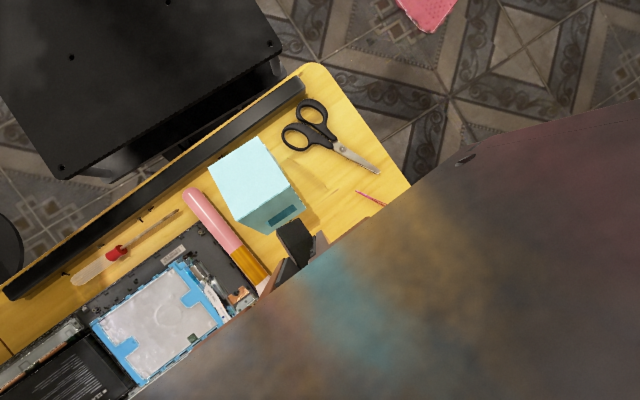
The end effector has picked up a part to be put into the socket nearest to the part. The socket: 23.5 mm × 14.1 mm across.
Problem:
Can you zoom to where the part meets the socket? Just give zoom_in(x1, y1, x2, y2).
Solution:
zoom_in(240, 190, 340, 290)
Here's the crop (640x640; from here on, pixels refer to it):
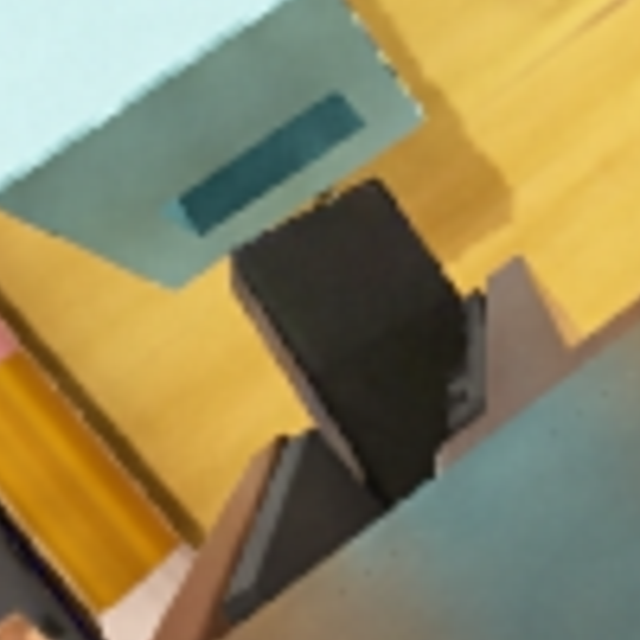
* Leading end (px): [301, 226]
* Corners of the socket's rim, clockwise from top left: [155, 211], [337, 89], [367, 125], [200, 238]
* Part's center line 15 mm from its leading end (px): [375, 342]
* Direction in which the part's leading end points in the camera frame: [-0.56, -0.76, 0.34]
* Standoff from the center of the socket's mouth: 10.5 mm
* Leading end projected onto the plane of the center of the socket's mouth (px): [253, 149]
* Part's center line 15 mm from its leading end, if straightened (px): [373, 343]
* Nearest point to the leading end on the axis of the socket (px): [312, 241]
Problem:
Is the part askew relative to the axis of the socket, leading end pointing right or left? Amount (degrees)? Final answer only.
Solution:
1 degree left
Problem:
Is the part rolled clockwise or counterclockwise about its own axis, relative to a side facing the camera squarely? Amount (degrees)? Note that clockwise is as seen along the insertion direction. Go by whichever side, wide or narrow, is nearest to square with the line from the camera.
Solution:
14 degrees clockwise
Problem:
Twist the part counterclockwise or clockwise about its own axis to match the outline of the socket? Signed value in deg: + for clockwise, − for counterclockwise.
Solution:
-21
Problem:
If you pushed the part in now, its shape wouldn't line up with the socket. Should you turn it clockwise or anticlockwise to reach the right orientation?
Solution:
Turn it anticlockwise.
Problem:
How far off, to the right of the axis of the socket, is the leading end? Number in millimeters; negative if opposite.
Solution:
-0.2
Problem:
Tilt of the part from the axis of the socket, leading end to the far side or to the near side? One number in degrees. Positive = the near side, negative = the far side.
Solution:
0
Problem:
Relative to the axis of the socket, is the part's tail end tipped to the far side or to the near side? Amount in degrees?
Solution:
0 degrees
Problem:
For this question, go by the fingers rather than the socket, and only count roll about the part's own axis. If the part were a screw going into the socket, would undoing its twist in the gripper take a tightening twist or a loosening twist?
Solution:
It would take a loosening twist of 27 degrees.
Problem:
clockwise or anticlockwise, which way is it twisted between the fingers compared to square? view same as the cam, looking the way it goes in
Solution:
clockwise
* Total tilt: 1 degree
